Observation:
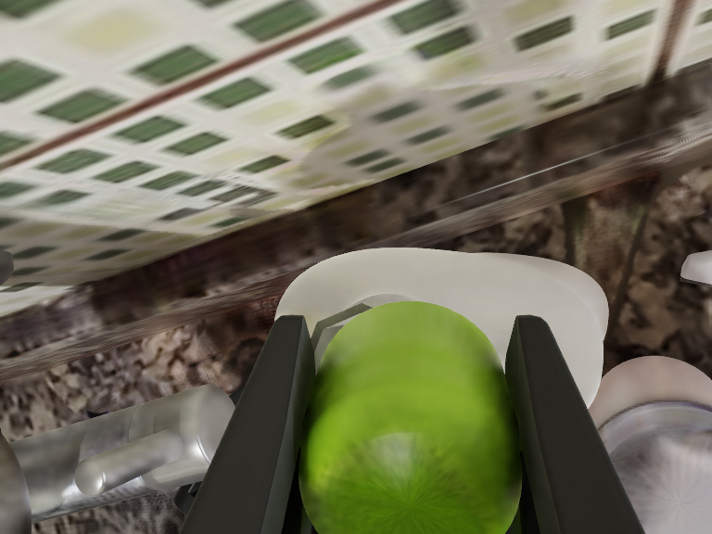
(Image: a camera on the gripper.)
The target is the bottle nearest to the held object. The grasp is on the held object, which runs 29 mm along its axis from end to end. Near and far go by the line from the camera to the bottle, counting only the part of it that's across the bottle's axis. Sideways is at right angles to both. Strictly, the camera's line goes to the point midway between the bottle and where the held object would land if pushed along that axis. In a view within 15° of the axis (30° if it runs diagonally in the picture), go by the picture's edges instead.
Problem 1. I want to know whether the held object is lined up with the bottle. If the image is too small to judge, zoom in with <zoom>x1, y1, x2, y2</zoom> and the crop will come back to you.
<zoom>230, 124, 640, 534</zoom>
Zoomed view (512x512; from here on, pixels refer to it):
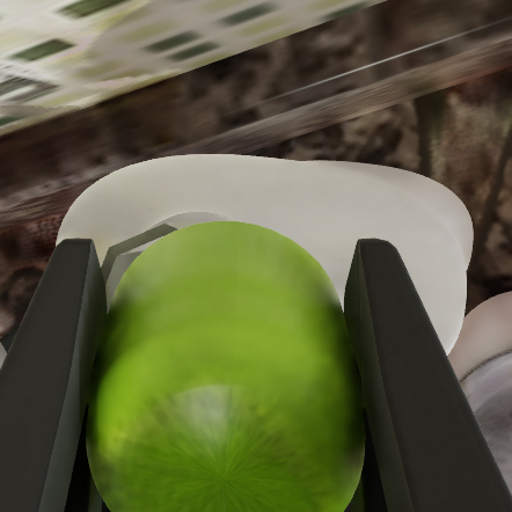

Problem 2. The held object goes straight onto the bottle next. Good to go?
No. Tilt the held object's tail end 20° toward the top of the picture and 4° to the far side, pivoting on its leading end. Move the held object 5.4 mm toward the top of the picture and 8.5 mm to the far side. Then slide it straight on.
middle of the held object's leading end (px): [225, 329]
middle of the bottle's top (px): [165, 308]
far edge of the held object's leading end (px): [126, 382]
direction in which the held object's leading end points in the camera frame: [0.07, -0.27, 0.96]
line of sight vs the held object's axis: 25°
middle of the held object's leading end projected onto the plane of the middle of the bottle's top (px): [244, 317]
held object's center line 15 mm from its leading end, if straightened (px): [188, 352]
